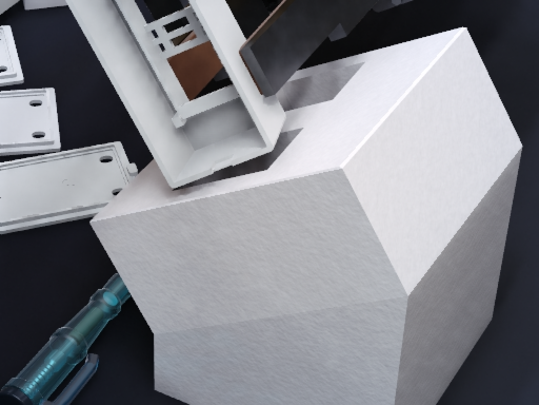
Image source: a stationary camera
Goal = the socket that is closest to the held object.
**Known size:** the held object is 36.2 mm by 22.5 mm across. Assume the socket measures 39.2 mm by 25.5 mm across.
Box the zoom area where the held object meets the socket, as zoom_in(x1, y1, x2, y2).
zoom_in(130, 0, 430, 300)
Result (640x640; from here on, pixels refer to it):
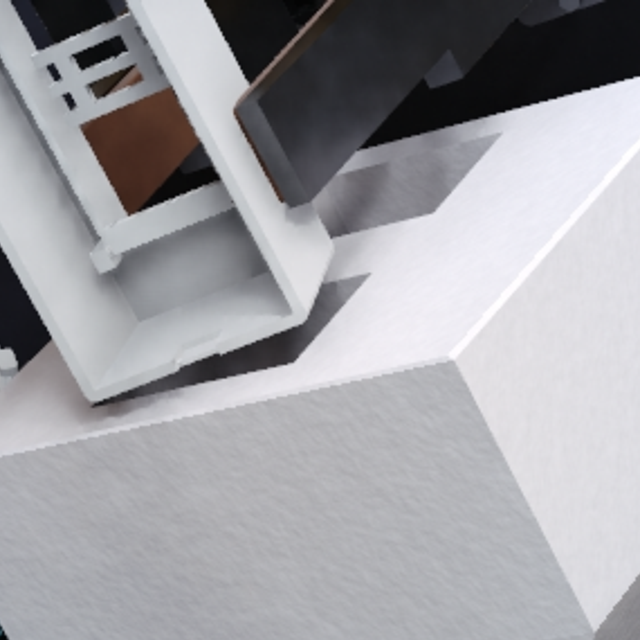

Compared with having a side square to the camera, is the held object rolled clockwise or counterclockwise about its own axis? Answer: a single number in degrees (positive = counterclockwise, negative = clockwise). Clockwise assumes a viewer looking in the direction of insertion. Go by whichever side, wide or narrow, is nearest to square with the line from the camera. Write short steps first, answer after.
Across its leading end, its midline runs from [112, 369] to [328, 286]
Square to the camera, that would run from [107, 389] to [330, 267]
So it's rolled about 25° clockwise
=> -25

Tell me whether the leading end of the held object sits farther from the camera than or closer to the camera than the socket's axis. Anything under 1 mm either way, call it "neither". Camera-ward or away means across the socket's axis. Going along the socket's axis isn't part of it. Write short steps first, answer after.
Leading end at [219, 328], socket at [234, 339]
Gap along the axis ≈ 3.9 mm
Pushed straight in, it lands at [231, 351]
Its miss has a component of 9.3 px closer to the camera
Scale that way ≈ 2.1 px/mm
Offset = 9.3 / 2.1 = 4.4 mm
=> Closer

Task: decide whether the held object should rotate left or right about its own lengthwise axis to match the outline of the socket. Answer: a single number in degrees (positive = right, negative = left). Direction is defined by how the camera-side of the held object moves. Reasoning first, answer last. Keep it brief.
Across its leading end, its midline runs from [112, 369] to [328, 286]
Matched to the socket, that would run from [127, 351] to [314, 304]
So it's rolled about 18° right
=> -18

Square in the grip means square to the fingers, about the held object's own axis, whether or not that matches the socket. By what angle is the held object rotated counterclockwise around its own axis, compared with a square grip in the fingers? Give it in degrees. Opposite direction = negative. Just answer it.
11

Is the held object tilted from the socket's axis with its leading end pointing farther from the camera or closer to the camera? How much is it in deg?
Closer, 1 degree

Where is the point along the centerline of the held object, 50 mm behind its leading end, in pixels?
[52, 21]

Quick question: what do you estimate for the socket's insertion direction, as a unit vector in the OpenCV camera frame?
[0.45, 0.83, 0.32]

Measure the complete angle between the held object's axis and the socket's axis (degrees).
1 degree
